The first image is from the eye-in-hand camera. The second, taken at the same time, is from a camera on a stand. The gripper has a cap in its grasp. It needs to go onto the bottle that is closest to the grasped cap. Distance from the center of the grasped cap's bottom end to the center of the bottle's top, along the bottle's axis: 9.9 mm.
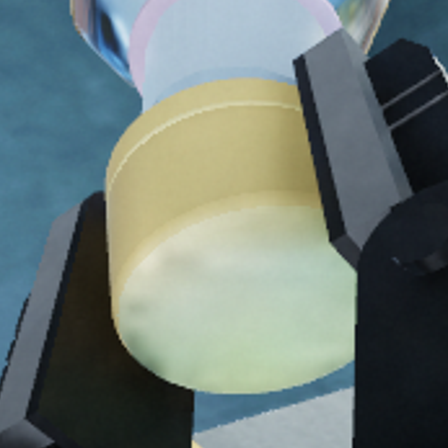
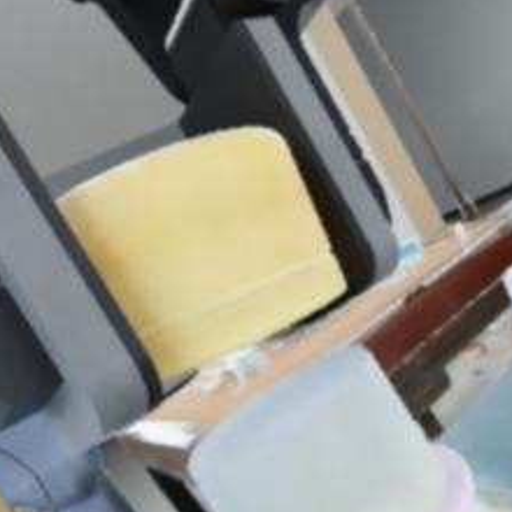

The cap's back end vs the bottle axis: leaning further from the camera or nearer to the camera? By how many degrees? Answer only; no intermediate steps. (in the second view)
further, 1°
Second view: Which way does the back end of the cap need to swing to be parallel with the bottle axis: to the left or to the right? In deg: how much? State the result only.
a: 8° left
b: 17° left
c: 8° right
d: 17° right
a
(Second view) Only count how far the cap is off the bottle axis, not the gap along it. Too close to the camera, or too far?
Too far.
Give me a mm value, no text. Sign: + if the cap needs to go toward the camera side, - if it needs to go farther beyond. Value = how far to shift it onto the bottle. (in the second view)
2.7
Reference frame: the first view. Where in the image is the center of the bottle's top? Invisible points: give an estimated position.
(238, 143)
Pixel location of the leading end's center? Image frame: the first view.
(233, 179)
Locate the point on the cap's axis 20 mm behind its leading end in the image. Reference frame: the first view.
(257, 305)
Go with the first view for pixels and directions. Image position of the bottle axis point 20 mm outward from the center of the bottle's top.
(237, 255)
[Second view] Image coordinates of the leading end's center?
(233, 337)
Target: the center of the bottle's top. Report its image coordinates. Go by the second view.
(278, 403)
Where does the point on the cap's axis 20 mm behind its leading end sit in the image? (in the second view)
(162, 189)
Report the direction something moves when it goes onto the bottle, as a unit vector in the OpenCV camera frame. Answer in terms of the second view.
[0.51, 0.83, 0.21]
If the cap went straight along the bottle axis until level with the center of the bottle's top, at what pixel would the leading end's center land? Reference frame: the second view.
(274, 400)
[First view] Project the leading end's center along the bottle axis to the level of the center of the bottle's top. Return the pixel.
(234, 129)
